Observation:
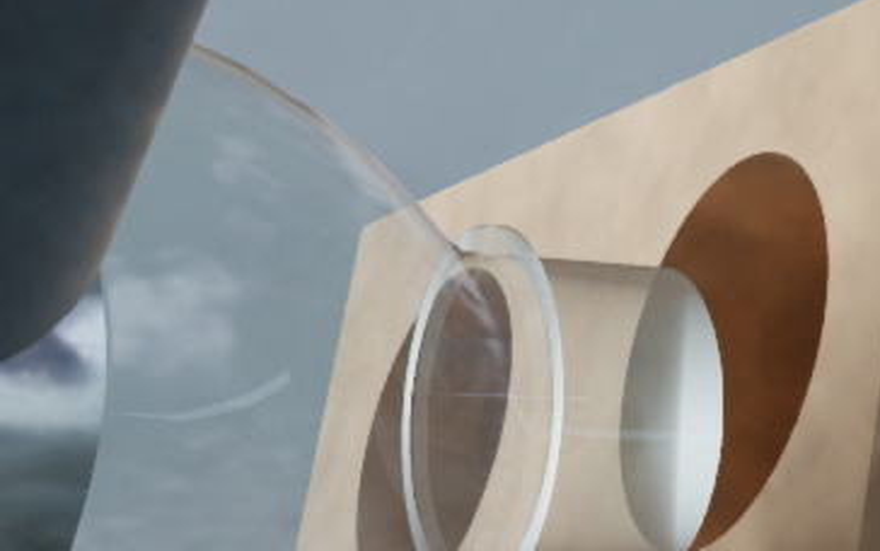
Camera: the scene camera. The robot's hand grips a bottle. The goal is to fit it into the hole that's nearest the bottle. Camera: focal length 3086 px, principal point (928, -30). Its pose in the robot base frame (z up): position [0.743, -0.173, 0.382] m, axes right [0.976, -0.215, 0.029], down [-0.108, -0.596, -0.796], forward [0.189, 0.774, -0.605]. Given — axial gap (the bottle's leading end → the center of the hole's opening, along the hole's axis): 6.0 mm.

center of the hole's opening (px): (719, 350)
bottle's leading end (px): (653, 420)
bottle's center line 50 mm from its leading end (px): (197, 401)
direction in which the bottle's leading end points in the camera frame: [0.86, 0.11, 0.50]
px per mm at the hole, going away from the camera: 4.0
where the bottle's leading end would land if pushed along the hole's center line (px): (701, 433)
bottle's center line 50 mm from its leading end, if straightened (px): (214, 303)

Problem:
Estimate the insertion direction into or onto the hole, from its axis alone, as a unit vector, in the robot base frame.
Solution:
[0.87, 0.00, -0.49]

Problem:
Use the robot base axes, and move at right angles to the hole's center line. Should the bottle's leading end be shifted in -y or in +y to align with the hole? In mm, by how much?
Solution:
+y, 6.8 mm

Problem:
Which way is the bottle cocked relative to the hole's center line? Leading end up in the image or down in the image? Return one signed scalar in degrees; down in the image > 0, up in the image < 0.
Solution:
-11

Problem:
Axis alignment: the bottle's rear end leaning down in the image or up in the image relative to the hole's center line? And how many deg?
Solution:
down, 11°

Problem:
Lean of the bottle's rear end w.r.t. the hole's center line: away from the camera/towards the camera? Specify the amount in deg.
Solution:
towards, 1°

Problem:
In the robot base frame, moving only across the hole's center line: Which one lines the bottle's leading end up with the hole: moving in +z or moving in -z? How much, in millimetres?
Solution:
+z, 5.4 mm

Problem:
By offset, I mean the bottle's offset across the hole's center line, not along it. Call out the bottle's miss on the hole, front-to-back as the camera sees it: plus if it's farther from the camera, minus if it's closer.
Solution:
-1.4 mm

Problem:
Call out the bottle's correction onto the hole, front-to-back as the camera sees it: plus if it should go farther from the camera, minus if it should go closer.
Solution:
+1.4 mm

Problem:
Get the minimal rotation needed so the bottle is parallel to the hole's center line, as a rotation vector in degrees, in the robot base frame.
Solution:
[-4, 8, -7]

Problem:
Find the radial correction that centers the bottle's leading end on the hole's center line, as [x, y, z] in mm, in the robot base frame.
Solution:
[3.1, 6.8, 5.4]
